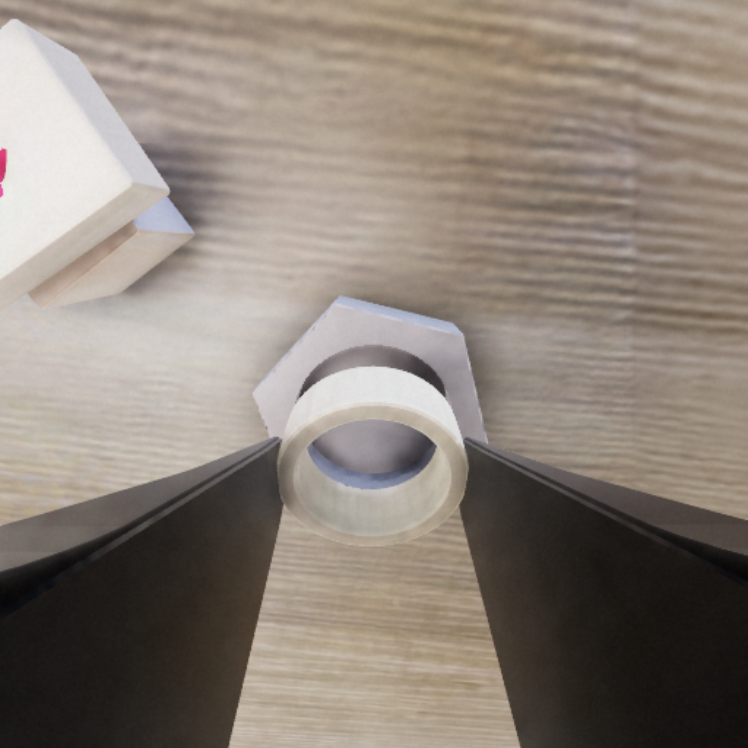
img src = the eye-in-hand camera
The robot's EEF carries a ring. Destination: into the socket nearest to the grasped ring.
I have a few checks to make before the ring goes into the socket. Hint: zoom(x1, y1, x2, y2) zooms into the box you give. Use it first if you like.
zoom(170, 240, 530, 600)
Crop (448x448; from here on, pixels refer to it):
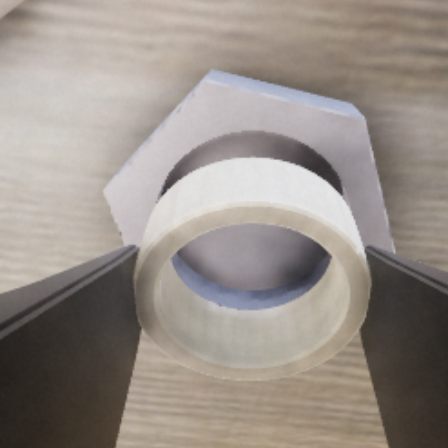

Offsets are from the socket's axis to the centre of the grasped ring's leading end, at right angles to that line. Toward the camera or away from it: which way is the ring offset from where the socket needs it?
Toward

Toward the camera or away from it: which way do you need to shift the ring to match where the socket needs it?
Away

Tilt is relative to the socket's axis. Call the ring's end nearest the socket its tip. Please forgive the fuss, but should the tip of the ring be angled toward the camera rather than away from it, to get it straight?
No

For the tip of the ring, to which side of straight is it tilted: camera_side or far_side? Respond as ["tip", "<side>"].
["tip", "camera_side"]

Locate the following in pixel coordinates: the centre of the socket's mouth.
(252,225)

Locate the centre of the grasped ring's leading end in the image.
(251,249)

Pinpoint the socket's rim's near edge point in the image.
(252,130)

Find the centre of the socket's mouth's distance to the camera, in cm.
12.0 cm

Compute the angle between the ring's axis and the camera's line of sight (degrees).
38 degrees

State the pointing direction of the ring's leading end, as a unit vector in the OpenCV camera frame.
[-0.01, -0.49, 0.87]

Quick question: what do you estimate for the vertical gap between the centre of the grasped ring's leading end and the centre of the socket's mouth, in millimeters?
16 mm

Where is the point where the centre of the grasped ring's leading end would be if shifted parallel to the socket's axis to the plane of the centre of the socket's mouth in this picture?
(251,216)

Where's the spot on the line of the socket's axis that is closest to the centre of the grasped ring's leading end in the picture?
(252,259)
